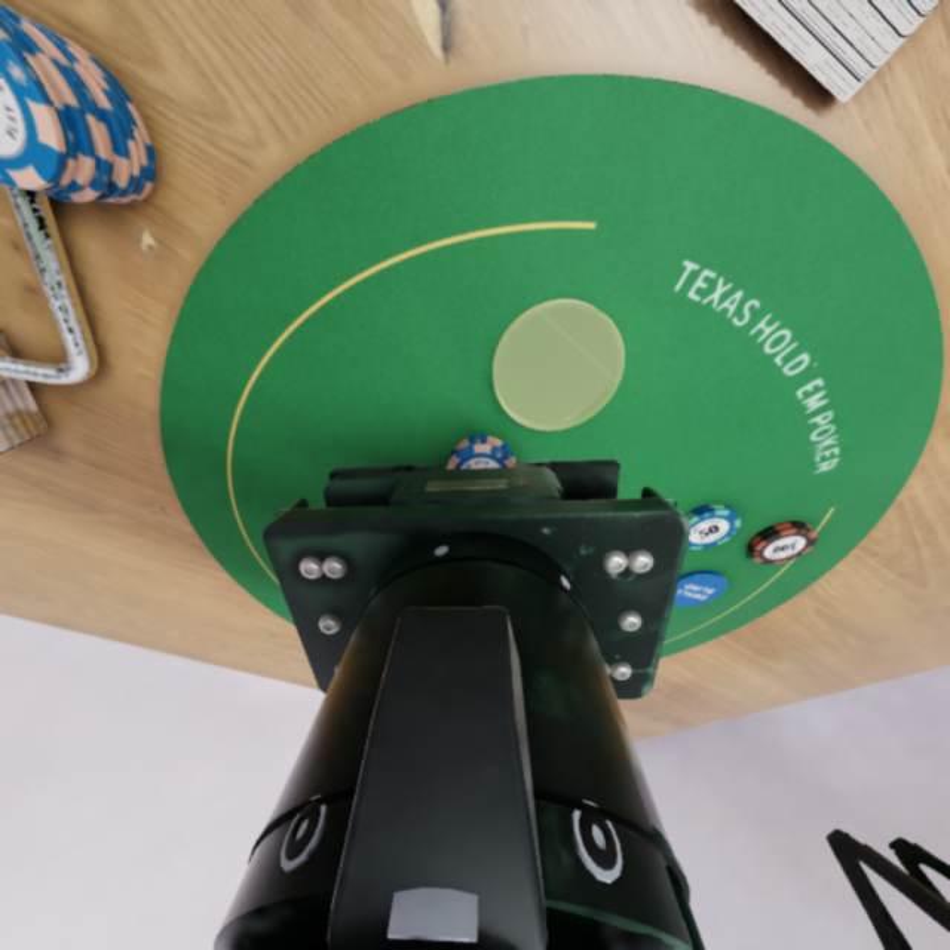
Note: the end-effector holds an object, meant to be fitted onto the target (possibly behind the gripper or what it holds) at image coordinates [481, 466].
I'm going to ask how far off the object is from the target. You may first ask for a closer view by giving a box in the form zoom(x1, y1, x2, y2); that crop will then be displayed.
zoom(380, 390, 530, 540)
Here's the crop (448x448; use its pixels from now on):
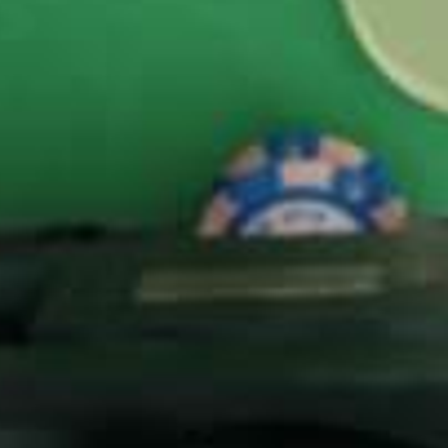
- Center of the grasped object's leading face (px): [302, 255]
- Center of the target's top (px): [304, 227]
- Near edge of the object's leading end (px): [302, 157]
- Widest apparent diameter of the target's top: 198 px
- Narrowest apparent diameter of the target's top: 161 px
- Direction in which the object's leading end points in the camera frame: [0.03, -0.51, 0.86]
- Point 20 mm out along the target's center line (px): [304, 292]
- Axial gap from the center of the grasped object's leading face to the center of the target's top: 1.32 cm
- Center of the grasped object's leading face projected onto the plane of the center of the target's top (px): [302, 214]
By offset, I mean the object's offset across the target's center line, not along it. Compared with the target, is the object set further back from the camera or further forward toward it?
Further forward
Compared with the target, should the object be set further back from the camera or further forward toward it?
Further back
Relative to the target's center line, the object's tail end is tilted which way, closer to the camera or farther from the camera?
Closer
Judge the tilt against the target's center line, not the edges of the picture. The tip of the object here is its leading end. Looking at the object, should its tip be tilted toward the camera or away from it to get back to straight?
toward
